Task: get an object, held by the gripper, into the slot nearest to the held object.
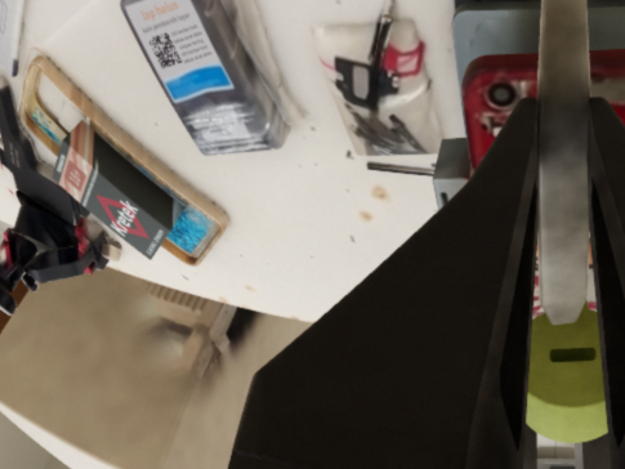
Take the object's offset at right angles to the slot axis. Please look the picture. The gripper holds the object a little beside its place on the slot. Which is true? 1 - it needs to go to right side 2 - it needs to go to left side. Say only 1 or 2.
1
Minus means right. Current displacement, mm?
3 mm
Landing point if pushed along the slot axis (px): (563, 354)
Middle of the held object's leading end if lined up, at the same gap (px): (573, 320)
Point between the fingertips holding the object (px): (562, 121)
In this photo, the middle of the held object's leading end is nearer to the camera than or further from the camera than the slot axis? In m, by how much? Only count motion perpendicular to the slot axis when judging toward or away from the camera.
0.000 m
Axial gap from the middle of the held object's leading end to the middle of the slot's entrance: 0.020 m
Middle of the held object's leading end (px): (563, 320)
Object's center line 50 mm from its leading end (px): (563, 191)
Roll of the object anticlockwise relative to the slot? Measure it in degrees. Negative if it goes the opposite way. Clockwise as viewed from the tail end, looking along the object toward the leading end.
+7
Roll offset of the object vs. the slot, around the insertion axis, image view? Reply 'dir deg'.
ccw 7
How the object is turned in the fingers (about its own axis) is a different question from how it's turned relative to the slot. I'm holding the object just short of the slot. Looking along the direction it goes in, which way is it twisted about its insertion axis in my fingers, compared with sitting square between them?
Counterclockwise
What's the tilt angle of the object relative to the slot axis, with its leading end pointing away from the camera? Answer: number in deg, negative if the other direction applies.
-1
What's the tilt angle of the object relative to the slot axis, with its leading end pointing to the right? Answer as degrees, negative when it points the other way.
0
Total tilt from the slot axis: 1°
